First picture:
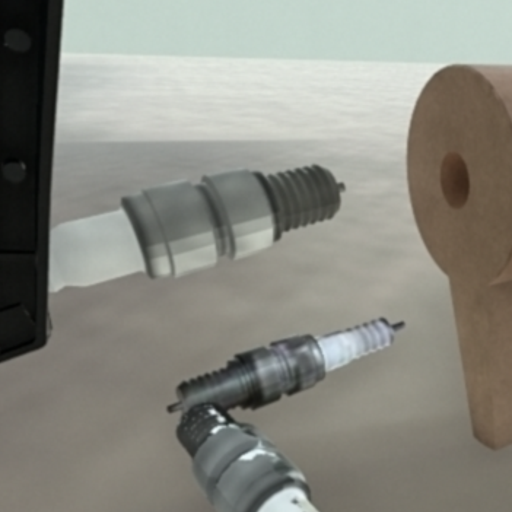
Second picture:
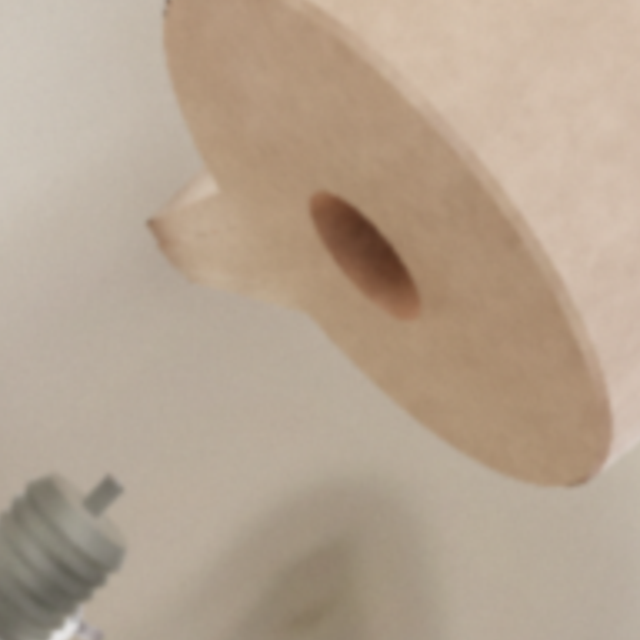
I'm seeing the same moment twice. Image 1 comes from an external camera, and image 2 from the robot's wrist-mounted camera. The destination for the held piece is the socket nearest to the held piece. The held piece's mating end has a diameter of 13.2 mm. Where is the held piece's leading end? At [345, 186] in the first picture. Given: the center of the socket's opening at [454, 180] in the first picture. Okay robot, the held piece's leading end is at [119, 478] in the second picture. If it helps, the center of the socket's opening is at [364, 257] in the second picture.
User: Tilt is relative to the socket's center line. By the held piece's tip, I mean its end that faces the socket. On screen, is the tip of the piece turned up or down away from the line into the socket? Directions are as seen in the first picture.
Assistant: up
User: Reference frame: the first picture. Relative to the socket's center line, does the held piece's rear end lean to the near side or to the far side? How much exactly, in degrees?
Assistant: 6 degrees to the near side
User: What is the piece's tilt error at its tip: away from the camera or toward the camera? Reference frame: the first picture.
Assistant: The tip is off by 6° away from the camera.
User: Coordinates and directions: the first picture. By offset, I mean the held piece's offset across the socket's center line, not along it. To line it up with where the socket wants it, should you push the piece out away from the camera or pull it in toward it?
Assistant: Pull in
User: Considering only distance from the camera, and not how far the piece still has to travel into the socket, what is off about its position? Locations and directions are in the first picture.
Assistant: It is too far from the camera
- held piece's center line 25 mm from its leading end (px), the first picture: [241, 212]
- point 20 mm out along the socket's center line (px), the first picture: [385, 188]
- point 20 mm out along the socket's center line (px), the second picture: [197, 409]
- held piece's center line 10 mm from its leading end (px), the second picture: [50, 551]
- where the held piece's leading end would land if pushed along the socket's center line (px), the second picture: [367, 252]
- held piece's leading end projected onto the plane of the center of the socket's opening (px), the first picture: [452, 175]
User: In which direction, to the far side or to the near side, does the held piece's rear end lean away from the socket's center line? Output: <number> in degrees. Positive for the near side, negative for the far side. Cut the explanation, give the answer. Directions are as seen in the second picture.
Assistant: -9
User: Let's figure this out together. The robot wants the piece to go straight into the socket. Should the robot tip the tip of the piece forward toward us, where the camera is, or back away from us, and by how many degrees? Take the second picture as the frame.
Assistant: Back away from us, 9 degrees.
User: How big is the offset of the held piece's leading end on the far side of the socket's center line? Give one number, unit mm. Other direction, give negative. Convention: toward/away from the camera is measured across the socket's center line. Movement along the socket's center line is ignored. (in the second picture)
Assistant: -1.6
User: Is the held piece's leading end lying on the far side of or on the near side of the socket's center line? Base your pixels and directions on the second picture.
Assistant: near side
